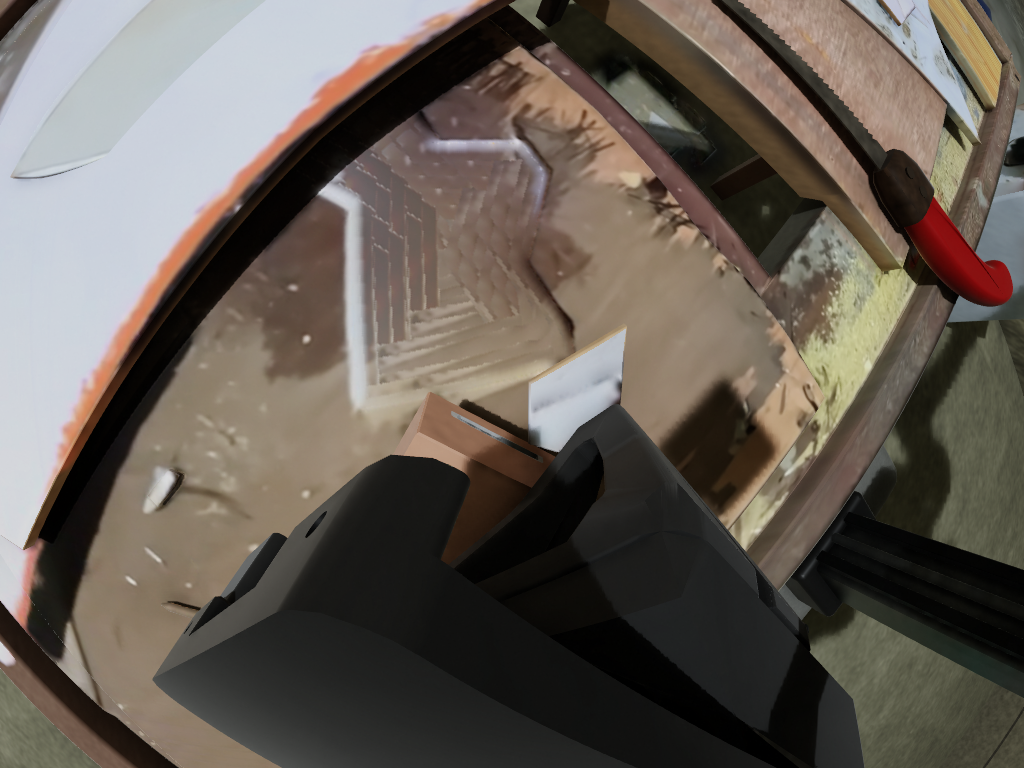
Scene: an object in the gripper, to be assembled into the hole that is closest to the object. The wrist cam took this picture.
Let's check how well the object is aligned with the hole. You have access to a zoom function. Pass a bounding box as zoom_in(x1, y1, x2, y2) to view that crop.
zoom_in(370, 280, 680, 590)
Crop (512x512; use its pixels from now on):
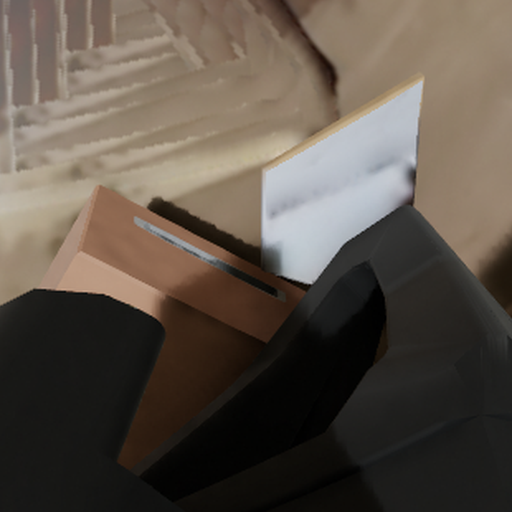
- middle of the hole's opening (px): (211, 260)
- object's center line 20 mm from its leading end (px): (344, 182)
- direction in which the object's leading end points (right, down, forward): [-0.52, 0.81, 0.29]
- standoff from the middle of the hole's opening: 0.24 cm
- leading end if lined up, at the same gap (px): (219, 249)
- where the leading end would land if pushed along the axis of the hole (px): (269, 289)
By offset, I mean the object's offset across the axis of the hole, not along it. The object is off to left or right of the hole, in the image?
Right
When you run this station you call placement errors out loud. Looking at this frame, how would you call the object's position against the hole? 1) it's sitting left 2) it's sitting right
2
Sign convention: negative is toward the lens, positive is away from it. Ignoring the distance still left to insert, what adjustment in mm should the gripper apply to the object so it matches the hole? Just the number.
-3.8
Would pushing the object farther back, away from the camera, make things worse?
Yes
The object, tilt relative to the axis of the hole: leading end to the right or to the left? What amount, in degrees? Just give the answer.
0°
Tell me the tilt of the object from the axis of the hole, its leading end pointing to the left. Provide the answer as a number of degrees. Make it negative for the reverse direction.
0
